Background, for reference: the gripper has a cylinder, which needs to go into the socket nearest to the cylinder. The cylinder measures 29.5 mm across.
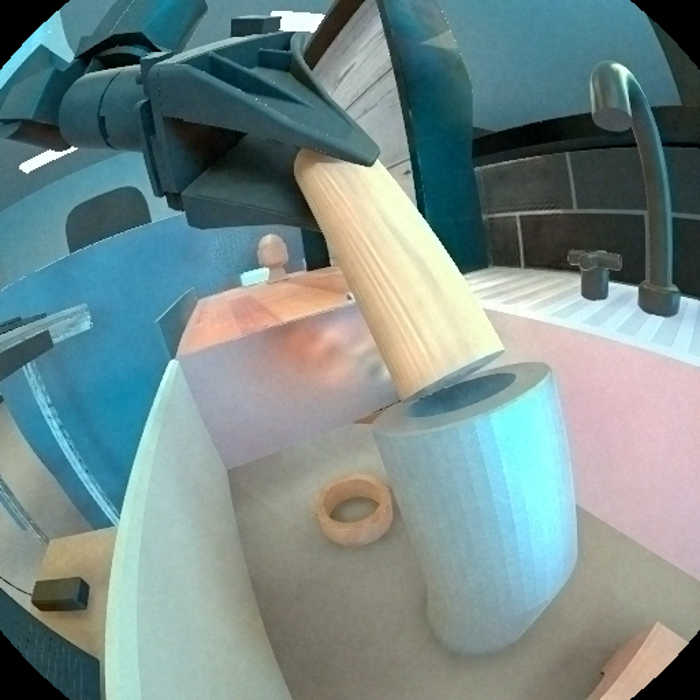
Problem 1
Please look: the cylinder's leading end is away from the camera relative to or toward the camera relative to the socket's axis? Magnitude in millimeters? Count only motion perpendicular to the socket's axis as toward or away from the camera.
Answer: 0.3 mm away
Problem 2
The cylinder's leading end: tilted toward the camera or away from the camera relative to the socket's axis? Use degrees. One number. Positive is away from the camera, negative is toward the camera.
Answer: -13.6
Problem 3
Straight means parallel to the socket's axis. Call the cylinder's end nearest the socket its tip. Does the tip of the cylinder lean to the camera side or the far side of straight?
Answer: It leans to the camera side, by 13.6°.
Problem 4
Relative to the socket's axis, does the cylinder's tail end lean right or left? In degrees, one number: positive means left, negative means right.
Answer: 8.0
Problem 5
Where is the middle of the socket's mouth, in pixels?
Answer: (459, 393)
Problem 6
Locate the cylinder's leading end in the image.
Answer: (454, 378)
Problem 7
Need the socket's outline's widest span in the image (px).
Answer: 118
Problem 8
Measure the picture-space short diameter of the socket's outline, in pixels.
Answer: 25
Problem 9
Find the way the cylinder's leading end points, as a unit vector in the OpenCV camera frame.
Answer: [0.38, 0.87, -0.31]
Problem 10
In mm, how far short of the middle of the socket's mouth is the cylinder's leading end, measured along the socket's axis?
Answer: 4.2 mm
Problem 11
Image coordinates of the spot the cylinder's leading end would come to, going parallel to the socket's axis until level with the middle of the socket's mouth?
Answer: (459, 393)
